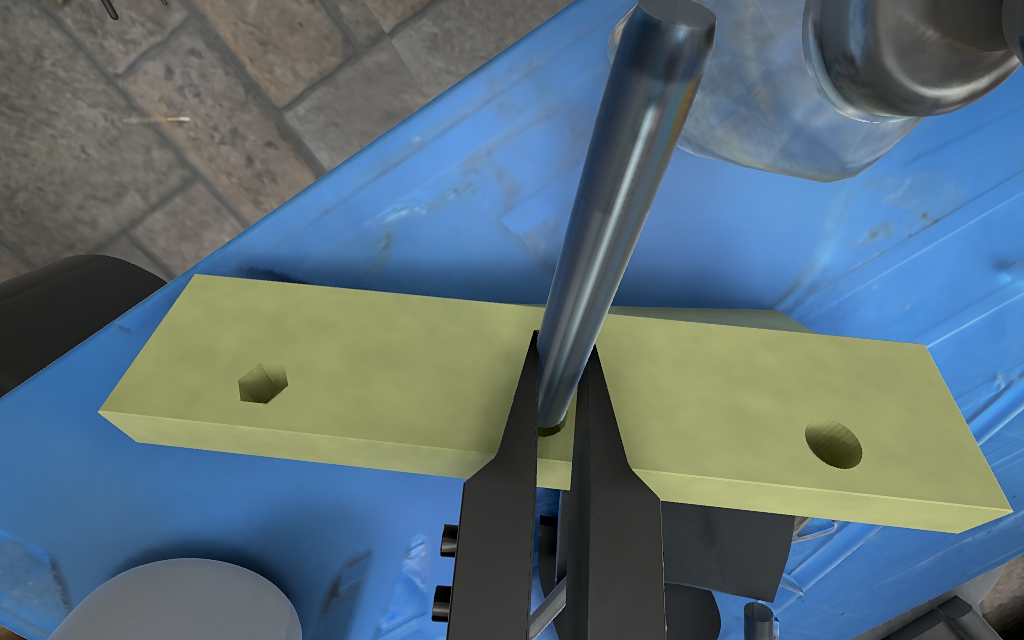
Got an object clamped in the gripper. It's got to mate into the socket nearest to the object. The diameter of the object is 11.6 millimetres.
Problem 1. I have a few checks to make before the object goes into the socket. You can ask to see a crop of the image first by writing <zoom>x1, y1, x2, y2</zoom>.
<zoom>460, 310, 650, 500</zoom>
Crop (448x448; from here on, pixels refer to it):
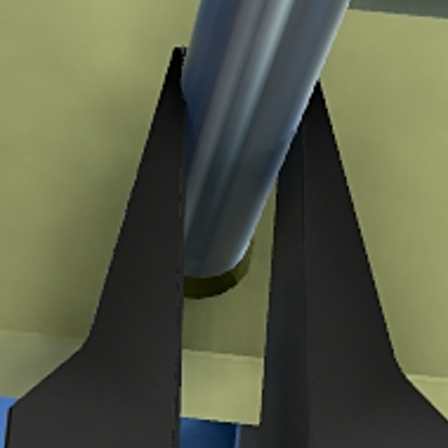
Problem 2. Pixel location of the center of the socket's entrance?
(192, 240)
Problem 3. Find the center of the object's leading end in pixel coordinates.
(196, 228)
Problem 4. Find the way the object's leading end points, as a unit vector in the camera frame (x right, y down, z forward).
[-0.11, 0.62, 0.78]
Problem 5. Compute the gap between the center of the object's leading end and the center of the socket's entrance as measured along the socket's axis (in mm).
4
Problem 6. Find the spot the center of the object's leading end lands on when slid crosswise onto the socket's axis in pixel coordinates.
(195, 223)
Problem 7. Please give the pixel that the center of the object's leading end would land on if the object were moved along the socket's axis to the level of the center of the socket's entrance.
(193, 245)
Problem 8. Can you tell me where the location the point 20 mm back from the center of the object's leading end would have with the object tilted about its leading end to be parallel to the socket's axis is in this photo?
(213, 124)
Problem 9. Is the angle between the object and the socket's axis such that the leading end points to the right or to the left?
Left
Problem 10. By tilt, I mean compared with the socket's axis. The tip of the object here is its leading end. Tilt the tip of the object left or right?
Right
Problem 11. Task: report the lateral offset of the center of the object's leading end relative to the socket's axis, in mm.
1
